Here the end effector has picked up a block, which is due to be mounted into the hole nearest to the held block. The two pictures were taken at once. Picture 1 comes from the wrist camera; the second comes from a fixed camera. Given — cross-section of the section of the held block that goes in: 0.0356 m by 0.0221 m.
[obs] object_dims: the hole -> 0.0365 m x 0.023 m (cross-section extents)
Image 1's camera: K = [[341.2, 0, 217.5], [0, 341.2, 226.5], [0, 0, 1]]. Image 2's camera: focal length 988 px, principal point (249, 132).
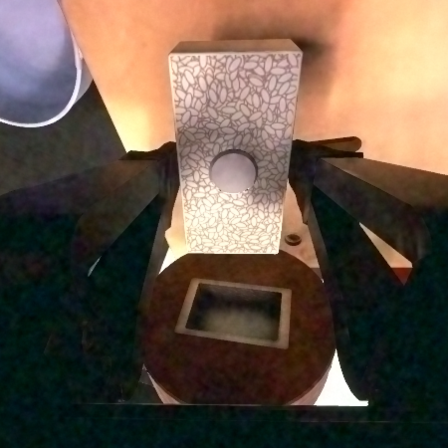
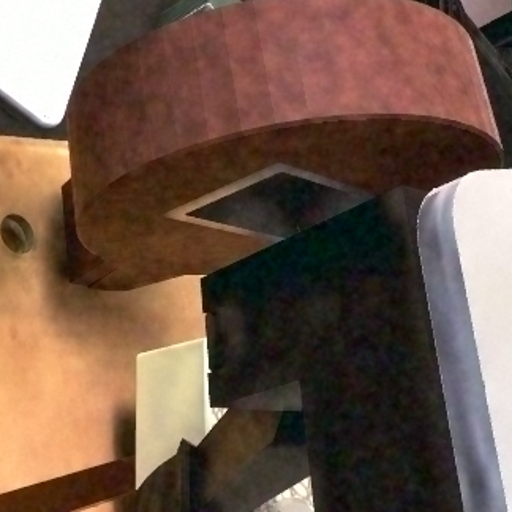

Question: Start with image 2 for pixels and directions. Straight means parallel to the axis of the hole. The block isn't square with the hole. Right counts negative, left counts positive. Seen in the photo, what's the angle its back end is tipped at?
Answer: 7°
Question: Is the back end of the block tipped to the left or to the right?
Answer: left
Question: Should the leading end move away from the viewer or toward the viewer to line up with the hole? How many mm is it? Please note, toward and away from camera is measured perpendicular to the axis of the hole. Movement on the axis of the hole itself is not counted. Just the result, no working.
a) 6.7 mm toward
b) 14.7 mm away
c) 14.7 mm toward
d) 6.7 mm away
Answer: c
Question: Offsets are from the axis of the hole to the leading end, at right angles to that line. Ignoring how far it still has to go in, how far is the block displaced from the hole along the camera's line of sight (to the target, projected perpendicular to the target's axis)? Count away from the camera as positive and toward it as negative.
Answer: +14.7 mm
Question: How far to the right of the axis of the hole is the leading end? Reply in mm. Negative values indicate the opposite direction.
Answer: -14.0
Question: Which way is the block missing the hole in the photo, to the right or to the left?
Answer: It's missing it to the left.
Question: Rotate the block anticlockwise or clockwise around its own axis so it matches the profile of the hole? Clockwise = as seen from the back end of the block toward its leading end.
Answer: Clockwise
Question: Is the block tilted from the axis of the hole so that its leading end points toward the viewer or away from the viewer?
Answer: Toward
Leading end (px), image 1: (232, 236)
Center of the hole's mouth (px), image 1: (235, 309)
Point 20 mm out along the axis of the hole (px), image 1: (232, 278)
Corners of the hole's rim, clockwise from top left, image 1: (198, 282), (282, 292), (278, 342), (184, 328)
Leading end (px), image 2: (242, 351)
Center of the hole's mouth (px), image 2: (292, 210)
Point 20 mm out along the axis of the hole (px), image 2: (310, 313)
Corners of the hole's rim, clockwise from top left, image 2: (183, 214), (281, 171), (392, 206), (300, 242)
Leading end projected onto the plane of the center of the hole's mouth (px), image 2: (225, 245)
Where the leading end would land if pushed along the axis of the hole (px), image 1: (234, 271)
